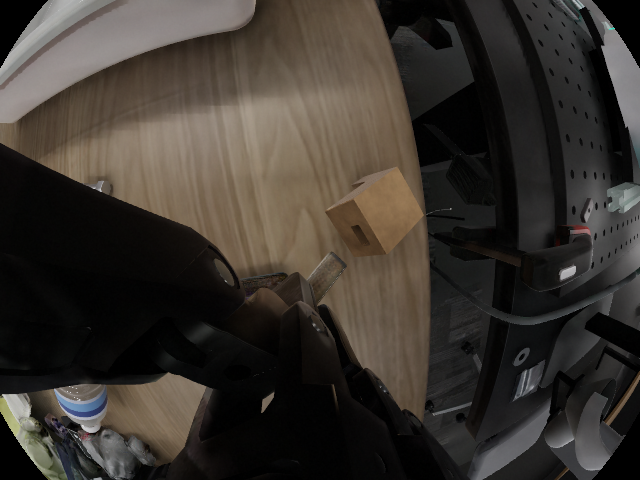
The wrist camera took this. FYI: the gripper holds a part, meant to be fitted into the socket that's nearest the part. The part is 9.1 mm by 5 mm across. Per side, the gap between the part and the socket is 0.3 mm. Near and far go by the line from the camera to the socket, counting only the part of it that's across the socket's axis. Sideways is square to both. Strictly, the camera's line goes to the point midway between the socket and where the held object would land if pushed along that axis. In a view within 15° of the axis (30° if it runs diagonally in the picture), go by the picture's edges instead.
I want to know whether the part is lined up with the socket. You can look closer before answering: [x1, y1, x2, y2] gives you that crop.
[280, 210, 390, 320]
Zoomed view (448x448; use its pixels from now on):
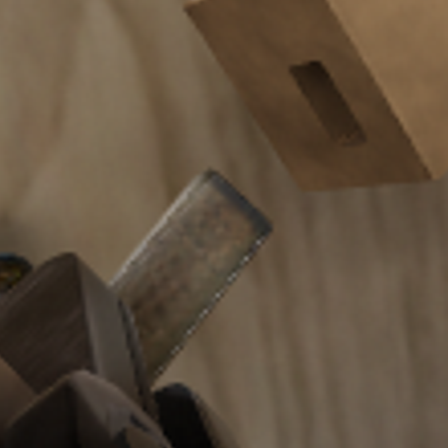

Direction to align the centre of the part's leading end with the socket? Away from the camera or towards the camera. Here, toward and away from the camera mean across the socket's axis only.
towards

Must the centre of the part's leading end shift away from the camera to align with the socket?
no

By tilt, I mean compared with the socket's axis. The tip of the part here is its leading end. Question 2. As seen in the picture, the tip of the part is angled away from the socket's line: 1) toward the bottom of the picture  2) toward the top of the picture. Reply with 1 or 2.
2

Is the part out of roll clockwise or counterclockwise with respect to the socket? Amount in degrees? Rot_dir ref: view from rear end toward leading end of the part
12.2° counterclockwise

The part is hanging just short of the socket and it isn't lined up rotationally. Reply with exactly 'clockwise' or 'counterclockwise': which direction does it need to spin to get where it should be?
clockwise

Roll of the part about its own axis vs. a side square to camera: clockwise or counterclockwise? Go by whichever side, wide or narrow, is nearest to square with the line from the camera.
clockwise
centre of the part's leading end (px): (235, 200)
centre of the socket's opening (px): (328, 105)
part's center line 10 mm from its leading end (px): (177, 273)
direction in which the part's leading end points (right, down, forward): [0.59, -0.67, 0.45]

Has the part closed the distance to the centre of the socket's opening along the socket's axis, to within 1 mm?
no
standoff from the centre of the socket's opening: 9.9 mm
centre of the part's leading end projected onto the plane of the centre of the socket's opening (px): (298, 145)
